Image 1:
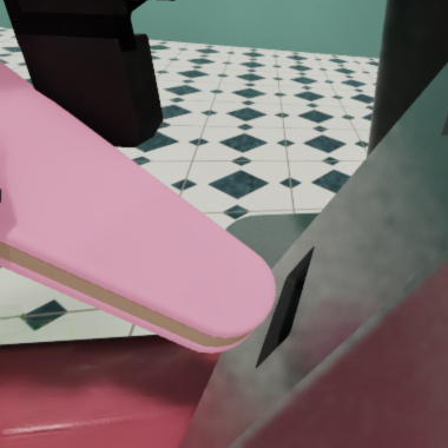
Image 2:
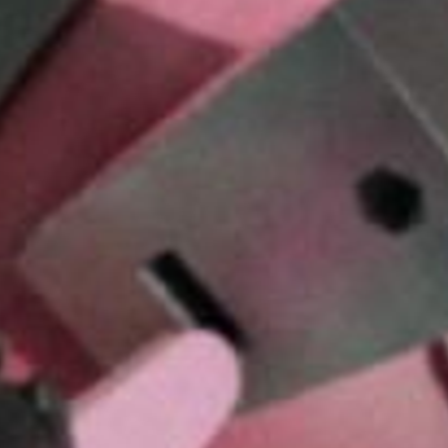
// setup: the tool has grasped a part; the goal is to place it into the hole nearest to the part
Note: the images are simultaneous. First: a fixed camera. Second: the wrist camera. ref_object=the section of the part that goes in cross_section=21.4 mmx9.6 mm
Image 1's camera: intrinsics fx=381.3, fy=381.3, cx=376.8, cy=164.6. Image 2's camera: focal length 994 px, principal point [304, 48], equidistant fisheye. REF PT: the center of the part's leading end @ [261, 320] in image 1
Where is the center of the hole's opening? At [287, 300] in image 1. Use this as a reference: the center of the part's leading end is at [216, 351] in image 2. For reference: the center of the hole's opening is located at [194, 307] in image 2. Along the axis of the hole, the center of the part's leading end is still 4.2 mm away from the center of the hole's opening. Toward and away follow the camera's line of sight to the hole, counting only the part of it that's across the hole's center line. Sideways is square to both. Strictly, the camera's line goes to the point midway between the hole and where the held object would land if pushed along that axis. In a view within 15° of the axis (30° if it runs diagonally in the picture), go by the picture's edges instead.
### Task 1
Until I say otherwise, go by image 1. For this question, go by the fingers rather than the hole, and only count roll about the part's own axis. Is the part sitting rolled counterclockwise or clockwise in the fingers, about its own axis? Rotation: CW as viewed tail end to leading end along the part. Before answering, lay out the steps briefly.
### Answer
Across its leading end, its midline runs from [249, 343] to [272, 299]
Square in the fingers, that would run from [251, 341] to [270, 301]
So it's rolled about 10° clockwise
So: Clockwise

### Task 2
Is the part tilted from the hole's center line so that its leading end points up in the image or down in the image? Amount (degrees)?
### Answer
3° down

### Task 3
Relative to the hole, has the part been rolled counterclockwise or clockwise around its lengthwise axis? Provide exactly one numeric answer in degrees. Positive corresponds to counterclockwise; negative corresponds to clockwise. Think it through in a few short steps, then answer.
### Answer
Across its leading end, its midline runs from [249, 343] to [272, 299]
Matched to the hole, that would run from [251, 341] to [270, 301]
So it's rolled about 9° clockwise
So: -9

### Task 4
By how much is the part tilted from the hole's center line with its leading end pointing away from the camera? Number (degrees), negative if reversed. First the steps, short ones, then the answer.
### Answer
If it were straight, the part would be seen about 78° from end-on
It's seen about 81° from end-on
Its tail end leans 81 - 78 = 3° farther from the camera, so its leading end points closer to the camera
So: -3

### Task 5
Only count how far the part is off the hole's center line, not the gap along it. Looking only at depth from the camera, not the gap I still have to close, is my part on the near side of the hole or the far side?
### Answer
It's on the near side.
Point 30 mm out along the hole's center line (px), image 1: [151, 225]
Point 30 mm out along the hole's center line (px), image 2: [103, 412]
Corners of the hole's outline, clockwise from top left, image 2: [135, 269], [170, 247], [256, 346], [217, 363]
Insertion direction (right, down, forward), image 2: [0.44, -0.42, 0.79]
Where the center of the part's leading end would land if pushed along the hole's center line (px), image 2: [227, 337]
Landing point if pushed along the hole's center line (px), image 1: [281, 330]
